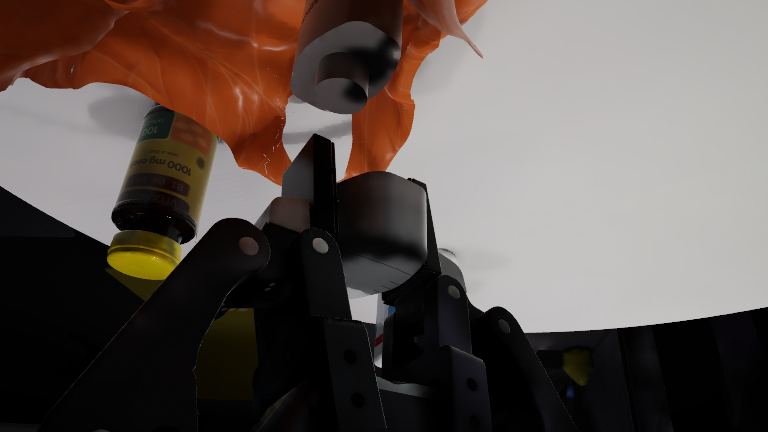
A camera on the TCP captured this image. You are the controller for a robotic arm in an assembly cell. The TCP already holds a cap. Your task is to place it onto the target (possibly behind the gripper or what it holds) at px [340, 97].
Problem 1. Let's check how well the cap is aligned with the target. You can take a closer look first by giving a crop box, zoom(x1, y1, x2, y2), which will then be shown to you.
zoom(230, 20, 520, 310)
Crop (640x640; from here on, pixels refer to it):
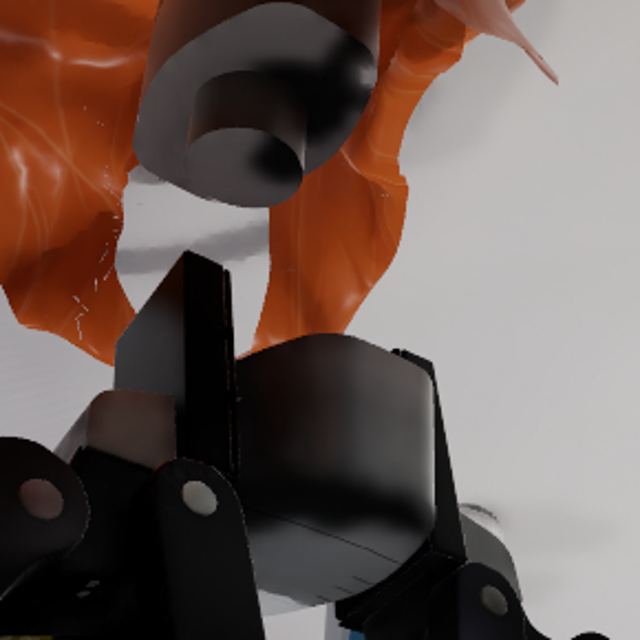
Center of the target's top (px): (243, 170)
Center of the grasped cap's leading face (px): (288, 422)
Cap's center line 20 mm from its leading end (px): (281, 552)
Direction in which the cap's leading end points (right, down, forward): [0.03, -0.86, 0.52]
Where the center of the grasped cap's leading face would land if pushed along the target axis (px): (305, 203)
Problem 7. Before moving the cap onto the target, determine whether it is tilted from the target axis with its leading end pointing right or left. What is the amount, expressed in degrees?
Left, 1°
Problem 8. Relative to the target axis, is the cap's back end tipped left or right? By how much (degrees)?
Right, 1°
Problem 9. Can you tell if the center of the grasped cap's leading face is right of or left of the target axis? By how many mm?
Right, 10 mm
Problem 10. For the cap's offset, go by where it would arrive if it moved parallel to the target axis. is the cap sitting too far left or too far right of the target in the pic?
too far right
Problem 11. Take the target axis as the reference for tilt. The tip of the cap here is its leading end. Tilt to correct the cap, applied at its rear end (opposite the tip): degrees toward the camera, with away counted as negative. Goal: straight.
-2°
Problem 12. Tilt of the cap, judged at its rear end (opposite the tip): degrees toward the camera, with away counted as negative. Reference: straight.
2°
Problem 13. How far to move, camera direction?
6 mm toward the camera.
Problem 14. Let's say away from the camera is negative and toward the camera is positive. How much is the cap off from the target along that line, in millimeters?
-6 mm
